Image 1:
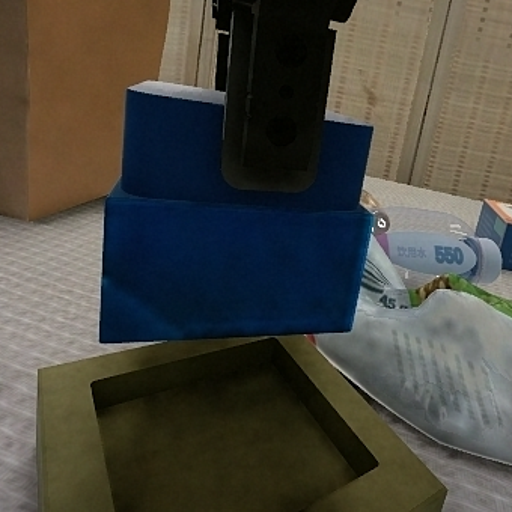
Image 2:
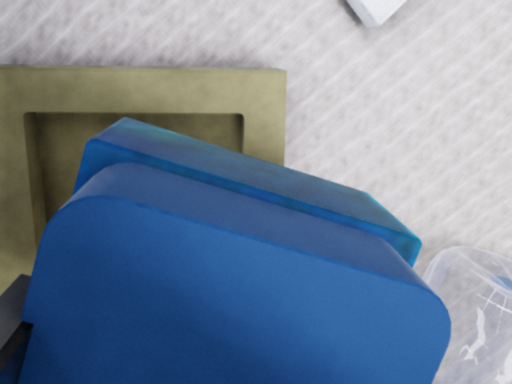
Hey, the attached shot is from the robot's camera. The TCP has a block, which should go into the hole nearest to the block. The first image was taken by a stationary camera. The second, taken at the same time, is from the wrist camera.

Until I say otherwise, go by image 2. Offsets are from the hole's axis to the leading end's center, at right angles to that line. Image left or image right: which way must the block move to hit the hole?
Image left
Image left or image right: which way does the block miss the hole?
Image right
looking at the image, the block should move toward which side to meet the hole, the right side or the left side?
the left side
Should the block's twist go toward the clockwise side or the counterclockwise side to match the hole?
counterclockwise
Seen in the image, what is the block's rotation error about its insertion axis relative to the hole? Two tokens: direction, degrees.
clockwise 18
